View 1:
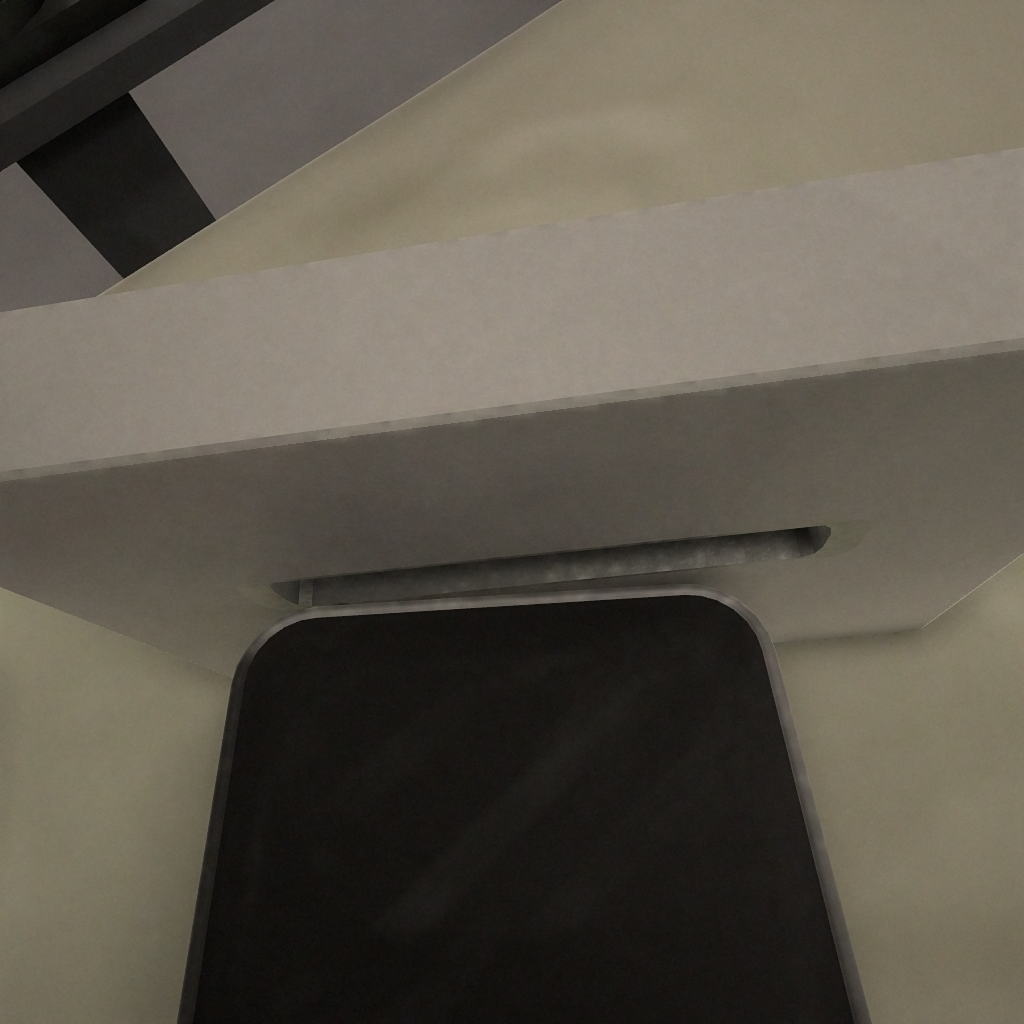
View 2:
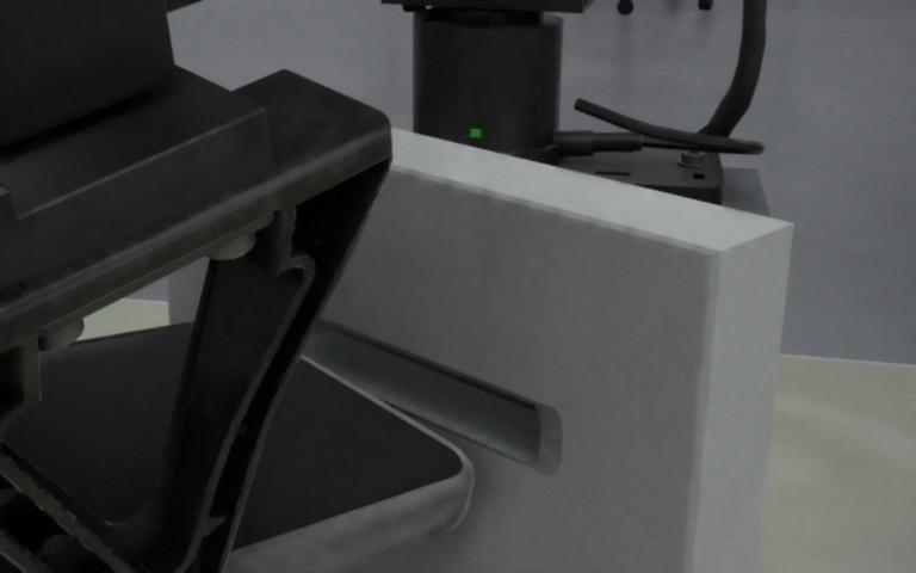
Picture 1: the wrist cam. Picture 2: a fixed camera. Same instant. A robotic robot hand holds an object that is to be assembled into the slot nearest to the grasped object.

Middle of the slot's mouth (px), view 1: (541, 569)
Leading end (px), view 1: (501, 603)
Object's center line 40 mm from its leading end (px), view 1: (514, 906)
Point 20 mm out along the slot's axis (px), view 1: (551, 717)
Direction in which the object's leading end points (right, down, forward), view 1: [-0.05, -0.85, 0.53]
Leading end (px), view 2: (354, 406)
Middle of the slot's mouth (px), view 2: (385, 373)
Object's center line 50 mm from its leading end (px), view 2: (136, 462)
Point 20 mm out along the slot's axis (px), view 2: (304, 404)
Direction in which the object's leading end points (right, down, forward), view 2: [0.67, -0.12, 0.74]
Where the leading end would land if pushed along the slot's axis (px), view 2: (360, 404)
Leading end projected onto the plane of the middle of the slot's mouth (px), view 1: (500, 593)
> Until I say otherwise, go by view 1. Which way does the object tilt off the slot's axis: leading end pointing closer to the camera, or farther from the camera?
Farther
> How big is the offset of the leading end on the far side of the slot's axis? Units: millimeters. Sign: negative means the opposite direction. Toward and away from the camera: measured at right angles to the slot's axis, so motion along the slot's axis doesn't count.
9.5
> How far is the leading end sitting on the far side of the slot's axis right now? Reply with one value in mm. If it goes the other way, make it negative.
9.5
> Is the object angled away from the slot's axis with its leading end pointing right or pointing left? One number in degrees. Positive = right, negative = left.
0
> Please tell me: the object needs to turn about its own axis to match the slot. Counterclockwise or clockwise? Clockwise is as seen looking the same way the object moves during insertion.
Counterclockwise
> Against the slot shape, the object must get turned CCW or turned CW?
CCW
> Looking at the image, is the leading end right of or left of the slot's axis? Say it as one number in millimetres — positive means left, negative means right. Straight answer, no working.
6.1
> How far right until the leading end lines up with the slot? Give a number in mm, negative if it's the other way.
6.1
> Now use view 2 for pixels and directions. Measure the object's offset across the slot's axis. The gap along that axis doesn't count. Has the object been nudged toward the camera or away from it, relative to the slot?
Away from it
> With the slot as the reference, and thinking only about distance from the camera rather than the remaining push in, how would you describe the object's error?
Further from the camera than the target
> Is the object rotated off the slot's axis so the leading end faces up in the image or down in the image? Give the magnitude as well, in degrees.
Down, 5°
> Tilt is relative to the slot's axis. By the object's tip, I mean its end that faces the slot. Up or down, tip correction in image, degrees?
Up 5°
